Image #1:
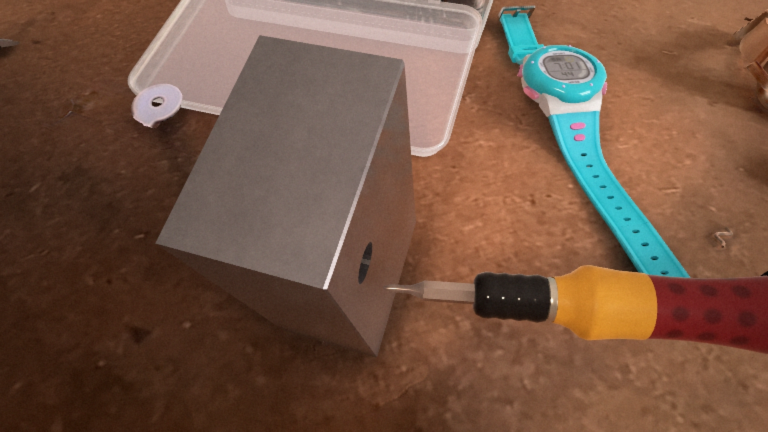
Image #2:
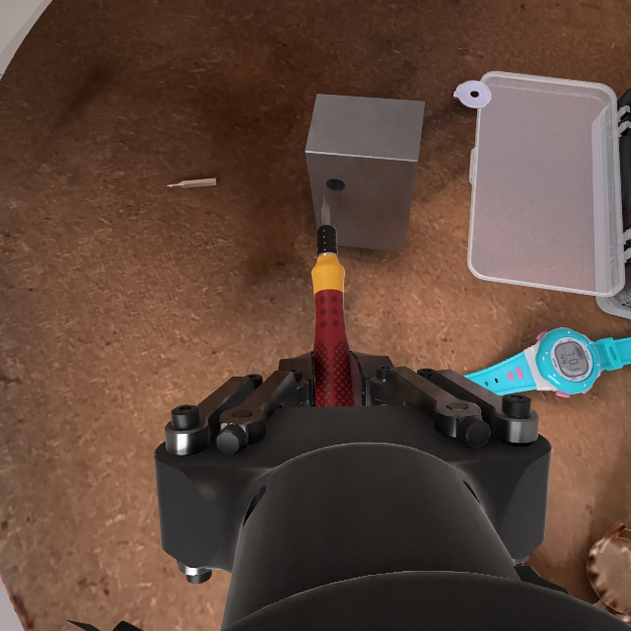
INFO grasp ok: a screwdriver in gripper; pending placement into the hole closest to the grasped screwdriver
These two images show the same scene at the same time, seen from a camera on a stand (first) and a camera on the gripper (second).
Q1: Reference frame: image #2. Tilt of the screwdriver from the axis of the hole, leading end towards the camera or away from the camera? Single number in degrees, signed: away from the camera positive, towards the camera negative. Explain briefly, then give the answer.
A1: If it were straight, the screwdriver would be seen about 57° from end-on
It's seen about 57° from end-on
Its rear end leans 57 - 57 = 0°
=> 0
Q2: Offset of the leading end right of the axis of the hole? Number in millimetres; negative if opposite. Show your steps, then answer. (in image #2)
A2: Leading end at (324, 193), hole at (335, 184)
Gap along the axis ≈ 5.6 mm
Pushed straight in, it lands at (326, 183)
Its miss has a component of 9.2 px left
Scale that way ≈ 2.0 px/mm
Offset = 9.2 / 2.0 = 4.6 mm
=> -4.6
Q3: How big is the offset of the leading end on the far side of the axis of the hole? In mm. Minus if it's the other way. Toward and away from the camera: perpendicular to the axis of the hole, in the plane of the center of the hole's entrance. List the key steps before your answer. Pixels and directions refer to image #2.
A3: Image #2: leading end at (324, 193), hole at (335, 184)
Image #1: leading end at (383, 287), hole at (365, 262)
Let g be the gap along the axis, d the offset away from image #2's camera, and s the offset to the right in image #2
s ≈ -4.6 mm
In image #2 it looks 4.8 mm out along the axis: 0.83 g + 0.56 d + 0.01 s = 4.8
In image #1 it looks 5.2 mm out along the axis: 0.98 g + 0.19 d + 0.09 s = 5.2
Solving: g = 5.7 mm, d = 0.2 mm
=> 0.2
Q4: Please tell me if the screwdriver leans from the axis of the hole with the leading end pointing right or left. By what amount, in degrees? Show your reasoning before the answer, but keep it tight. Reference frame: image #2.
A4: Leading end at (324, 193)
50 mm back along its center line: (328, 285)
If it were straight, that would be at (307, 284)
The difference has a component of 20.9 px right
At about 2.16 px/mm, that's 20.9 / 2.16 = 9.7 mm
Its rear end leans asin(9.7 / 50) = 11° that way, so its leading end points left
=> Left, 11°
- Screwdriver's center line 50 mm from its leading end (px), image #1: (618, 304)
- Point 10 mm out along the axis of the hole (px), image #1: (407, 273)
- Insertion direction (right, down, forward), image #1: [-0.96, -0.23, 0.19]
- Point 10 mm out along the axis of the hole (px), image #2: (332, 201)
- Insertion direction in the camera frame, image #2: [0.16, -0.92, 0.34]
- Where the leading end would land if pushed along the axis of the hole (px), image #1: (359, 281)
